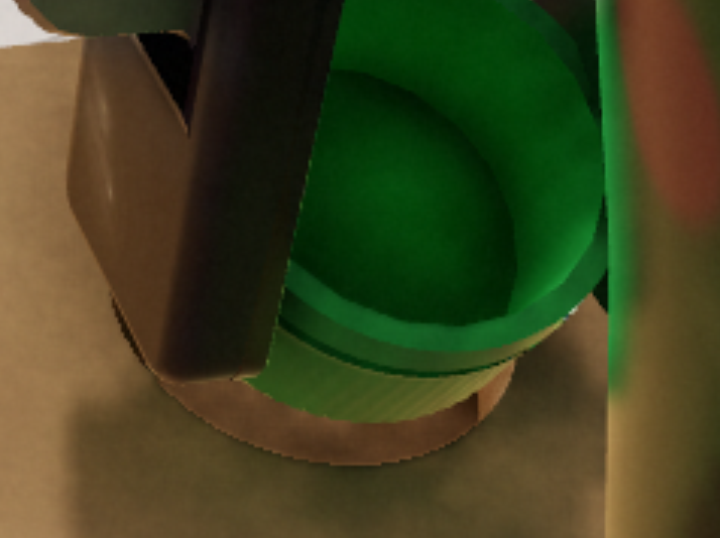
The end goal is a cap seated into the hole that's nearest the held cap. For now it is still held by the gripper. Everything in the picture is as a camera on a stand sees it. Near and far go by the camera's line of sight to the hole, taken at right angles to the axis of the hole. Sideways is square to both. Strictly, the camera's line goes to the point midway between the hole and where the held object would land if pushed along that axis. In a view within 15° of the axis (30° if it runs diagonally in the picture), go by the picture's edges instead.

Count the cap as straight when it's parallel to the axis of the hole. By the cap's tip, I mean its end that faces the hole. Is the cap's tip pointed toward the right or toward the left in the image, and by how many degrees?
Toward the left, 9.5°

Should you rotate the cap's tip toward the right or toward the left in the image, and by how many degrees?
Toward the right, 9.5°

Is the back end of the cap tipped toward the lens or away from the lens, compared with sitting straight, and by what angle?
Toward the lens, 14.2°

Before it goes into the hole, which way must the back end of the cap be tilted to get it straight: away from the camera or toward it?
The back end must be tilted 14.2° away from the camera.
